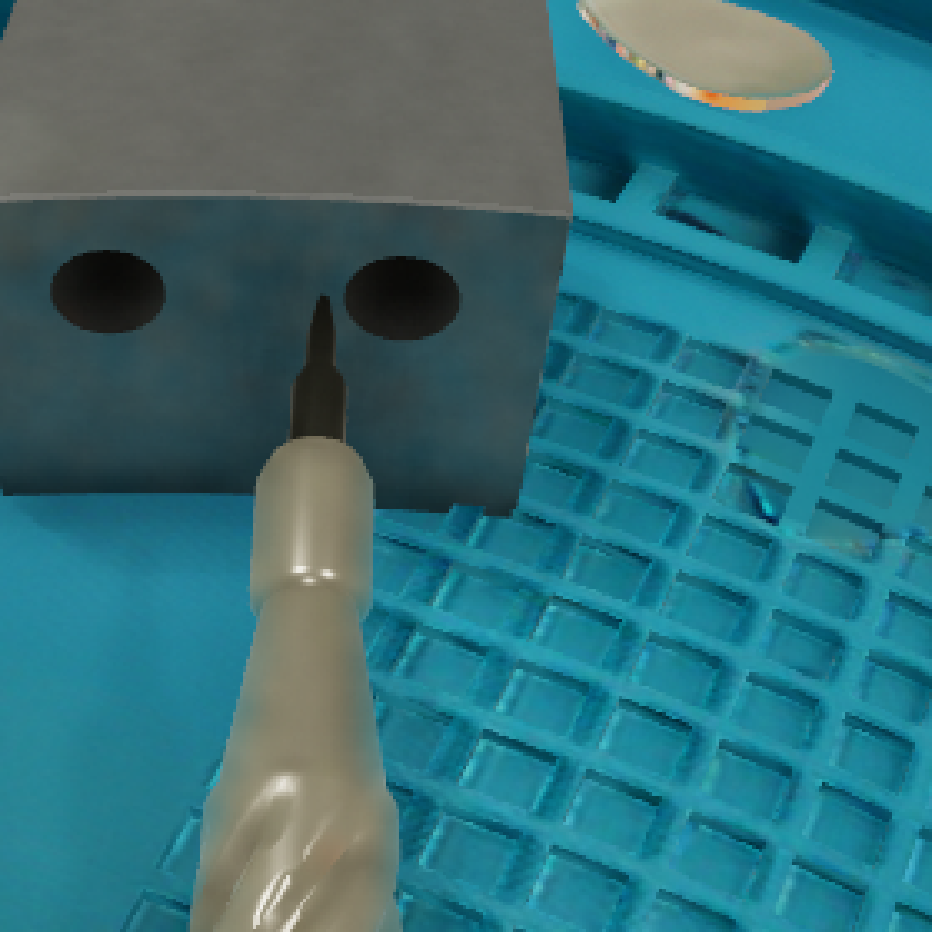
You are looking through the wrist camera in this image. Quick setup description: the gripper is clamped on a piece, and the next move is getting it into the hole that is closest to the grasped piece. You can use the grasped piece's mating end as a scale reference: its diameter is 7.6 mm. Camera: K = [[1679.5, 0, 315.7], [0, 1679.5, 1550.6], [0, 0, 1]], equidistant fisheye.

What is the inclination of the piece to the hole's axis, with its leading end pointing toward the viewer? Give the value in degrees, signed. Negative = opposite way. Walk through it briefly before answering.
If it were straight, the piece would be seen about 38° from end-on
It's seen about 41° from end-on
Its tail end leans 41 - 38 = 3° away from the viewer, so its leading end points toward the viewer
Answer: +3

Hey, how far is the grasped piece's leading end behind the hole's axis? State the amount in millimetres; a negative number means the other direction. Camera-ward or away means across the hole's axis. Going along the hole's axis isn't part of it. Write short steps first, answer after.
Leading end at (323, 298), hole at (402, 299)
Gap along the axis ≈ 3.0 mm
Pushed straight in, it lands at (324, 275)
Its miss has a component of 21.5 px toward the viewer
Scale that way ≈ 10.05 px/mm
Offset = 21.5 / 10.05 = 2.1 mm
Answer: -2.1
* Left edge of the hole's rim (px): (344, 297)
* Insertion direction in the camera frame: [0.03, -0.99, 0.17]
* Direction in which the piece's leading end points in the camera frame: [0.03, -0.99, 0.11]
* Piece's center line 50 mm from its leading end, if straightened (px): (295, 847)
